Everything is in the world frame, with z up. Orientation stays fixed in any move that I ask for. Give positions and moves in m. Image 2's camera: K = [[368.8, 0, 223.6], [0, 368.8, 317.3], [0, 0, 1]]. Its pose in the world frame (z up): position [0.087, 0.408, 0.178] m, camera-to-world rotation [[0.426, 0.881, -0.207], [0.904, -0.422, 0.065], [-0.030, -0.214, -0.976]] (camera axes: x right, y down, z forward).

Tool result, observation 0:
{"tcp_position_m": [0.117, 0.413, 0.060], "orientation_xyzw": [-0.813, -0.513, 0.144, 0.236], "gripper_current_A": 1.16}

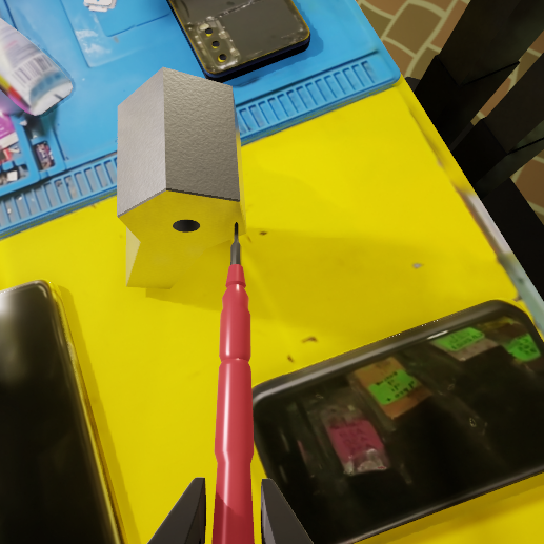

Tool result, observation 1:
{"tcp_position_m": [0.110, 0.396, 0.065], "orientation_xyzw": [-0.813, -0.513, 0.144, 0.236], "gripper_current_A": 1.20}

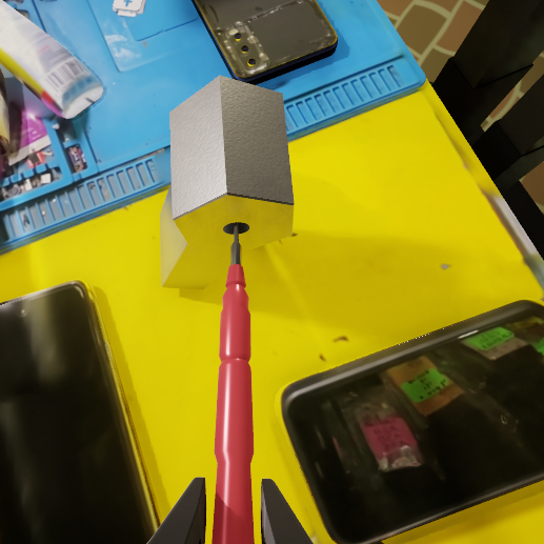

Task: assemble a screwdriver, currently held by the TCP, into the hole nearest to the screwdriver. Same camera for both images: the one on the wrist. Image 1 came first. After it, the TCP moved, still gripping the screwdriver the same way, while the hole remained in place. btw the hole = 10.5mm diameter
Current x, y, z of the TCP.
[0.110, 0.396, 0.065]
